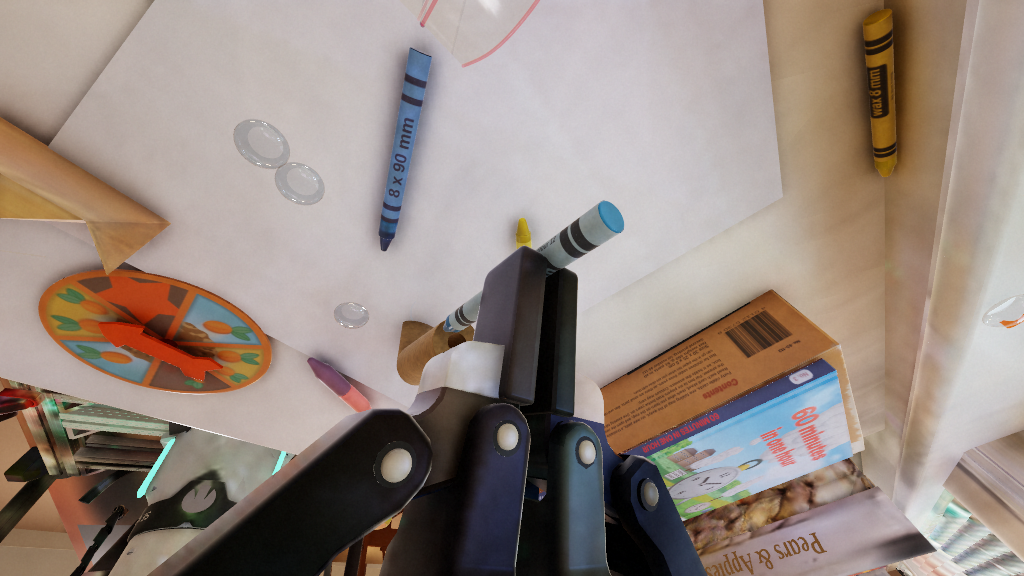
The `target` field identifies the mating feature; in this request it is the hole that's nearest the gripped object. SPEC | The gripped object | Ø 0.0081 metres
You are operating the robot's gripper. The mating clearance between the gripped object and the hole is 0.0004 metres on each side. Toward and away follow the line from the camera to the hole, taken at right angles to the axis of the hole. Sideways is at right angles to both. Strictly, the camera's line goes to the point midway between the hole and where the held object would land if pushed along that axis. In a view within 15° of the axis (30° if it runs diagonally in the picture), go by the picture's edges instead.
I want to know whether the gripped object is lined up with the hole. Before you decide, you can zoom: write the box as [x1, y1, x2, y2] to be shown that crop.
[420, 280, 520, 380]
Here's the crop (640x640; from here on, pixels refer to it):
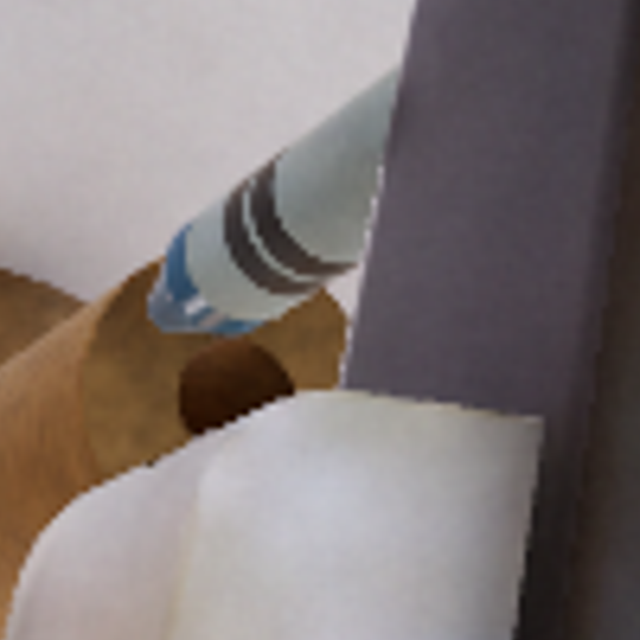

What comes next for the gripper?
Move the gripped object 7.6 mm toward the bottom of the picture and 2.7 mm further from the camera. Then push it straight in.

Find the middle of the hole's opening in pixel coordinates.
(238, 401)

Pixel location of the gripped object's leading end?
(166, 312)

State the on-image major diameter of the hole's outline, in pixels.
129

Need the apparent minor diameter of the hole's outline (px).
115

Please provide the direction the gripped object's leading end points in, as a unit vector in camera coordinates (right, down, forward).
[-0.55, 0.36, 0.76]

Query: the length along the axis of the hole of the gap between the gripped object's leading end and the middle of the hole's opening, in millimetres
2.8

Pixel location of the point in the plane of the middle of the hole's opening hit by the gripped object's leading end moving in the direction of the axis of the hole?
(149, 323)

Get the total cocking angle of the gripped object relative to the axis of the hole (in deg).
1
